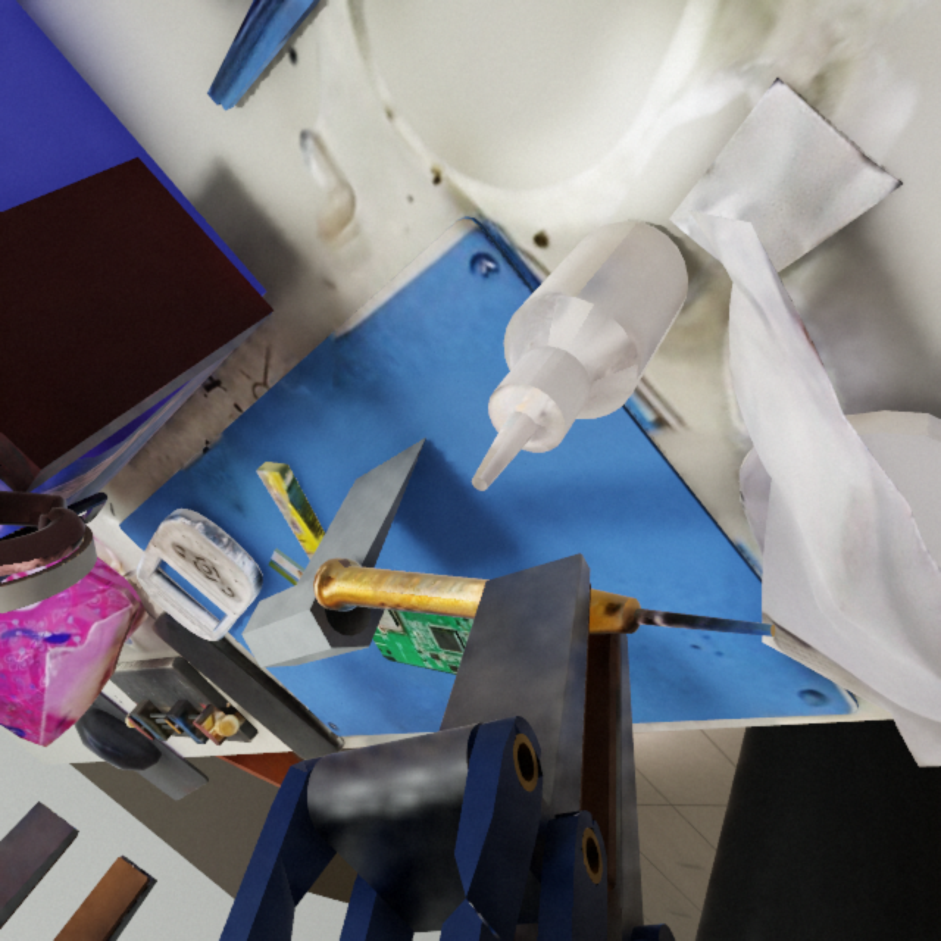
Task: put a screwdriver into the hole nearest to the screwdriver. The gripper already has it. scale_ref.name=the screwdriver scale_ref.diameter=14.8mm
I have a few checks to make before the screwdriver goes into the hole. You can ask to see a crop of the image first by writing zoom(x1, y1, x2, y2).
zoom(230, 430, 480, 680)
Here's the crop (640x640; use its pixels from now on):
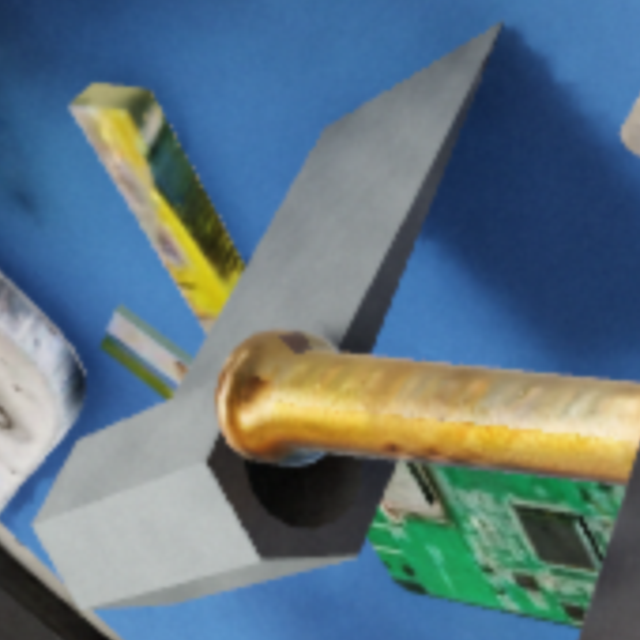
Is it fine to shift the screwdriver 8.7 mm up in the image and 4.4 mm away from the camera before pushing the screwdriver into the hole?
No. That move goes the wrong way. Swing the screwdriver's rear end 15.7 deg up in the image, pivoting on its leading end. Move the screwdriver 8.7 mm down in the image and 4.4 mm away from the camera. Then guide it straight in.
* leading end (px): [265, 395]
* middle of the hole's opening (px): [305, 460]
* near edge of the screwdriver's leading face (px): [209, 415]
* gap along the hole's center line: 3.9 mm
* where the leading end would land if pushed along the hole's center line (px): [249, 401]
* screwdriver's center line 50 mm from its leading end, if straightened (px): [519, 291]
